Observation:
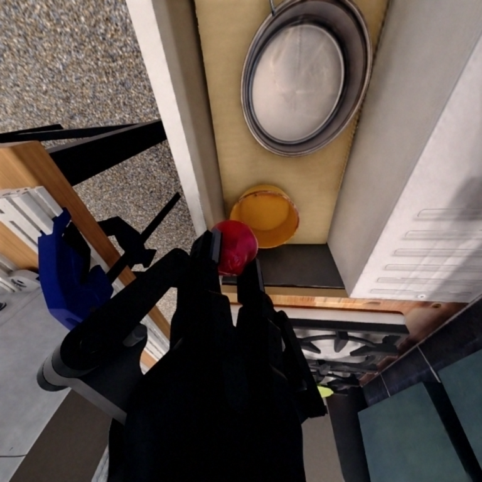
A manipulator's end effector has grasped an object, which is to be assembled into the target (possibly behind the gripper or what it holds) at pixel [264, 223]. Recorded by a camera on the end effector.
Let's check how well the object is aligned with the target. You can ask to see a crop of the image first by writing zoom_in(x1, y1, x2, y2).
zoom_in(150, 100, 360, 310)
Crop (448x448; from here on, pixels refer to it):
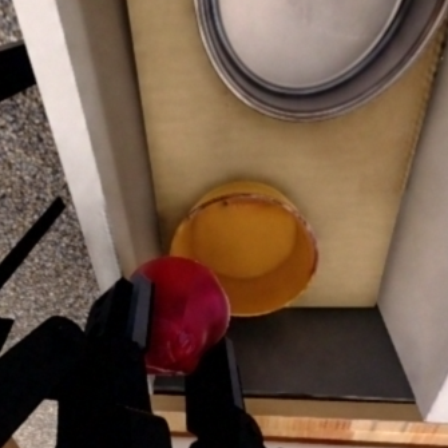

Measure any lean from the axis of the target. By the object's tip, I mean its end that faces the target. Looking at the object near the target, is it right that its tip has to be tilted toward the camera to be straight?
Yes

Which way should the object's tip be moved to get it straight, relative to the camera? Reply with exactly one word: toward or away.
toward

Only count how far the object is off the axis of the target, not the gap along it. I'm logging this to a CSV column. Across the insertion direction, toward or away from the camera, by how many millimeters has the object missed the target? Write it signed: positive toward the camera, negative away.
13.2
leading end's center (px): (175,297)
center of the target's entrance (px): (242,262)
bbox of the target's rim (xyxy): [174, 197, 314, 313]
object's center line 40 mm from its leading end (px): (159,361)
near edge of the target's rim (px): (254,197)
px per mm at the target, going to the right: 1.8
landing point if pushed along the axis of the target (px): (189,236)
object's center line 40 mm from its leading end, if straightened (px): (159,368)
